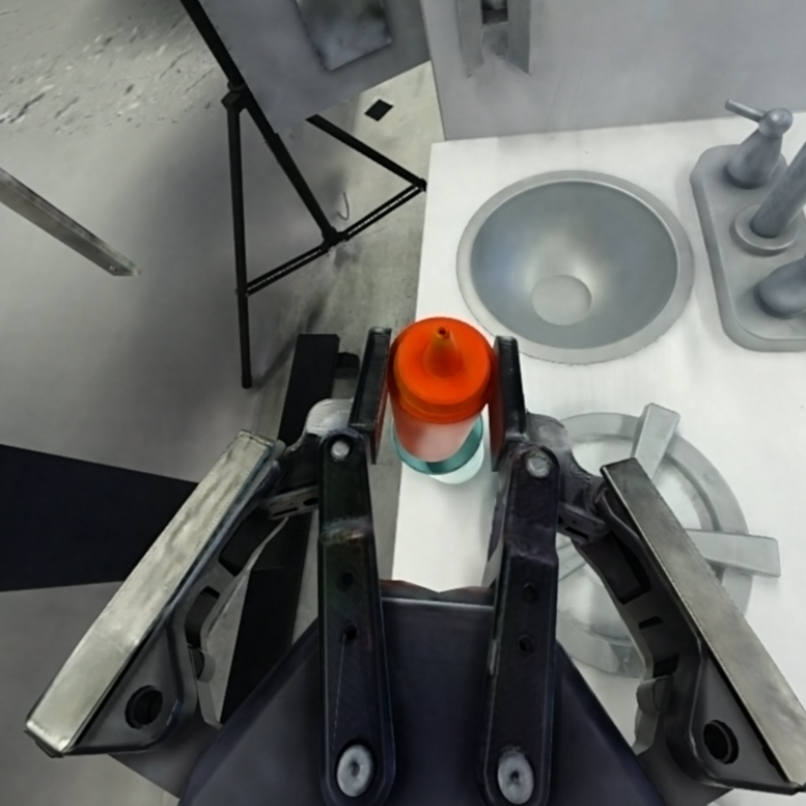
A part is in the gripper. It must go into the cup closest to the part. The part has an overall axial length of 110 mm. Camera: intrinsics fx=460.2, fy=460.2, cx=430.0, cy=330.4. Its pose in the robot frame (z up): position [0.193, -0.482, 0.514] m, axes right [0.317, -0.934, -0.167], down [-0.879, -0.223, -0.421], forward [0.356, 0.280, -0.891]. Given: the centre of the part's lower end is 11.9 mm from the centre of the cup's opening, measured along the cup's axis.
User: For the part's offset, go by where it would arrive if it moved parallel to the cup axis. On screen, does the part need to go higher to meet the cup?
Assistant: Yes
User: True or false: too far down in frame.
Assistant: True
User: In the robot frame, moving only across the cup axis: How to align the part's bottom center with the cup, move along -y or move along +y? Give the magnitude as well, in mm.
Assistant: 0.2 mm +y
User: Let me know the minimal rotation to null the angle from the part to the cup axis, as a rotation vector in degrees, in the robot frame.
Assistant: [-12, -2, 0]
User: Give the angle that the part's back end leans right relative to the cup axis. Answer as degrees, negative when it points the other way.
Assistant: 12
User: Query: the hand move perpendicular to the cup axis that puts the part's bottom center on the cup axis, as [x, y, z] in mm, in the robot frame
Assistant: [2.4, 0.2, 0.0]
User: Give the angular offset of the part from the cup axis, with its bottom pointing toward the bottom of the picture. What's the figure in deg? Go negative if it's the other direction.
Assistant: -2
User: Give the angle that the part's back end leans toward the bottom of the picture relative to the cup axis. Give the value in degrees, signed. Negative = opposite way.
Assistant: 2
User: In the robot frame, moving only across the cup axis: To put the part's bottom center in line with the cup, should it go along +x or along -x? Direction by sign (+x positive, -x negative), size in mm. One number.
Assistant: 2.4
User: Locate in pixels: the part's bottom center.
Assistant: [431, 425]
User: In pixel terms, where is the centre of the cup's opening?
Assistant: [436, 426]
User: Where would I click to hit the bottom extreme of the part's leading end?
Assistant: [431, 462]
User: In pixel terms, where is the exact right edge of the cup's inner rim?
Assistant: [481, 424]
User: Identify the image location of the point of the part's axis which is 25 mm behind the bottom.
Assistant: [433, 412]
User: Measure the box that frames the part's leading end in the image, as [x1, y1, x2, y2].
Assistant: [395, 390, 466, 462]
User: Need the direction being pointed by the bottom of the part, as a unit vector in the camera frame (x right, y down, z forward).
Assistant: [-0.04, 0.40, 0.92]
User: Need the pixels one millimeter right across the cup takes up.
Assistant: 2.0
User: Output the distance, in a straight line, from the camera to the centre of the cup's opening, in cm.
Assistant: 23.6 cm
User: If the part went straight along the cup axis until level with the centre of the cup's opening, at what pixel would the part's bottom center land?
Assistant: [435, 430]
